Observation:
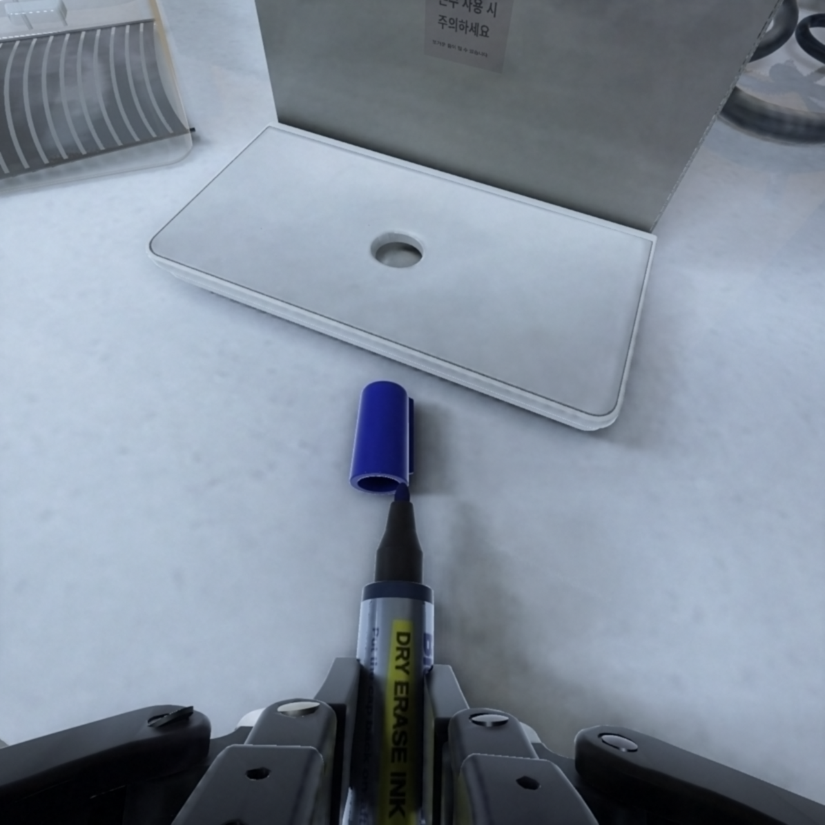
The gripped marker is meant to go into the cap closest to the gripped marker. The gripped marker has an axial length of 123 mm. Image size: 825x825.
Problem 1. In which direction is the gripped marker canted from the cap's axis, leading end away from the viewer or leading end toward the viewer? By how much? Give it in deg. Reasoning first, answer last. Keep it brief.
If it were straight, the gripped marker would be seen about 68° from end-on
It's seen about 65° from end-on
Its tail end leans 68 - 65 = 3° toward the viewer, so its leading end points away from the viewer
So: away, 3°
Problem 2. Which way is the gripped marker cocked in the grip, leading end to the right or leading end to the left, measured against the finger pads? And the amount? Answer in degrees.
left, 1°
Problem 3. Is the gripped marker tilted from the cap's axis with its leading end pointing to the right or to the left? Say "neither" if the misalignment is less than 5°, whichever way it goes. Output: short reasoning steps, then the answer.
Leading end at (402, 482)
50 mm back along its center line: (394, 675)
If it were straight, that would be at (395, 675)
The difference has a component of 1.4 px to the left
At about 4.15 px/mm, that's 1.4 / 4.15 = 0.3 mm
Its tail end leans asin(0.3 / 50) = 0° that way
So: neither
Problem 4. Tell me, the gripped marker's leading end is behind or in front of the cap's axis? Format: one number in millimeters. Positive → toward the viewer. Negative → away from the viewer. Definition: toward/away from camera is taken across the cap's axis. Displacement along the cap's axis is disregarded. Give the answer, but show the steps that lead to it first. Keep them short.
Leading end at (402, 482), cap at (378, 484)
Gap along the axis ≈ 2.8 mm
Pushed straight in, it lands at (403, 473)
Its miss has a component of 11.6 px toward the viewer
Scale that way ≈ 1.24 px/mm
Offset = 11.6 / 1.24 = 9.4 mm
So: 9.4
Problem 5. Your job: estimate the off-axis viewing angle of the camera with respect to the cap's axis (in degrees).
69°
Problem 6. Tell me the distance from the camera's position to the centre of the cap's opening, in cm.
15.3 cm
